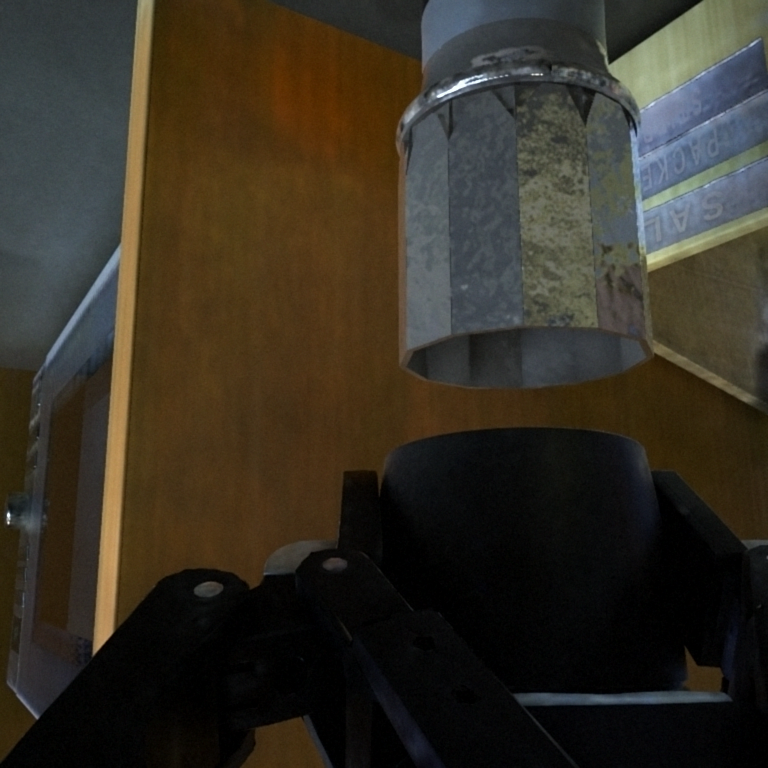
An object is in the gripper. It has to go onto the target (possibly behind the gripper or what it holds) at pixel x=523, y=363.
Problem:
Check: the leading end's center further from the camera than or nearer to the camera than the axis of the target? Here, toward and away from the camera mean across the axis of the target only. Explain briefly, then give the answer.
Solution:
Leading end at [511, 455], target at [523, 363]
Gap along the axis ≈ 17.9 mm
Pushed straight on, it lands at [507, 368]
Its miss has a component of 4.5 px further from the camera
Scale that way ≈ 1.21 px/mm
Offset = 4.5 / 1.21 = 3.7 mm
Answer: further
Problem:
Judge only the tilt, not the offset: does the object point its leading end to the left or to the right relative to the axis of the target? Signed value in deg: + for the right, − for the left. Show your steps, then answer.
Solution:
Leading end at [511, 455]
30 mm back along its center line: [520, 610]
If it were straight, that would be at [518, 610]
The difference has a component of 1.5 px to the right
At about 5.3 px/mm, that's 1.5 / 5.3 = 0.3 mm
Its rear end leans asin(0.3 / 30) = 1° that way, so its leading end points to the left
Answer: -1
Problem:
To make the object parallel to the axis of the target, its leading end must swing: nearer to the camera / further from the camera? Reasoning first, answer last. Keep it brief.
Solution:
If it were straight, the object would be seen about 82° from end-on
It's seen about 79° from end-on
Its rear end leans 82 - 79 = 3° nearer to the camera, so its leading end points further from the camera
Answer: nearer
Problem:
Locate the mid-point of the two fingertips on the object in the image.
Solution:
[501, 509]
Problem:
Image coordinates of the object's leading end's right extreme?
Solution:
[643, 449]
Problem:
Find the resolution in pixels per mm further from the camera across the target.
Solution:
1.2
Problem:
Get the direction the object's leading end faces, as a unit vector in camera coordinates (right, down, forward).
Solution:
[-0.01, -0.96, 0.28]
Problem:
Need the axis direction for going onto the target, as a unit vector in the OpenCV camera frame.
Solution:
[-0.01, -0.97, 0.23]
